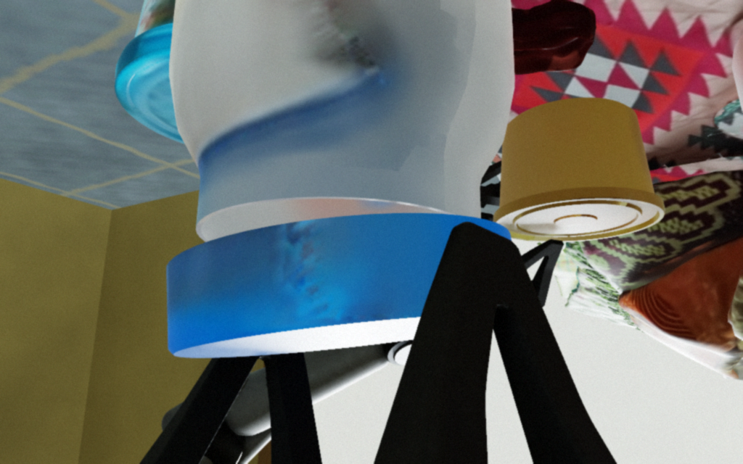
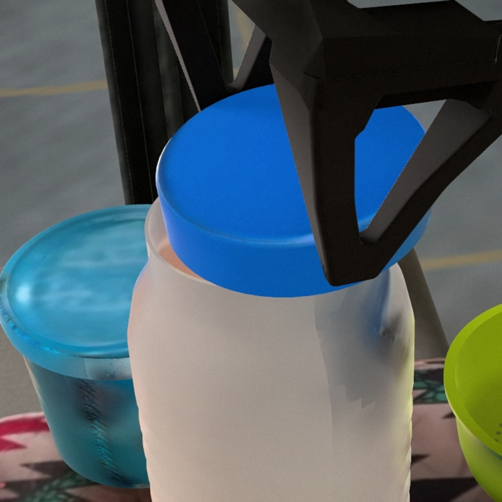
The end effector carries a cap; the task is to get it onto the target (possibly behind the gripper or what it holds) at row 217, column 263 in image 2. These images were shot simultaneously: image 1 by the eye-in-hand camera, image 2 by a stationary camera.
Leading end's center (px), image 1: x=342, y=261
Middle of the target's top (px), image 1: x=340, y=240
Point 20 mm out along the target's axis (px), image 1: x=338, y=318
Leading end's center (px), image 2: x=297, y=205
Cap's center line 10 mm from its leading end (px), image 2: x=294, y=177
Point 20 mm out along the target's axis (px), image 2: x=260, y=160
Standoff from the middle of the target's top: 0.0081 m
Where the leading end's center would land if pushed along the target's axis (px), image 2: x=298, y=227
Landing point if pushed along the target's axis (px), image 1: x=343, y=228
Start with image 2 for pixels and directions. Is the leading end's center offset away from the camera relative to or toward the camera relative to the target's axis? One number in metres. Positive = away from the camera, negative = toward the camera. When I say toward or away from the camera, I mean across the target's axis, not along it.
-0.0066
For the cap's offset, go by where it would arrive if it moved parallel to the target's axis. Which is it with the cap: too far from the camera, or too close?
Too close to the camera, 6.6 mm.
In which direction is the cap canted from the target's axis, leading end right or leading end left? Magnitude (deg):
4 degrees right
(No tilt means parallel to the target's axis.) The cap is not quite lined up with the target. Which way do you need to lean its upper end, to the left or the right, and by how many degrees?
To the right, 4°
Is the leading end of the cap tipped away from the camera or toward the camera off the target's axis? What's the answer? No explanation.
Away
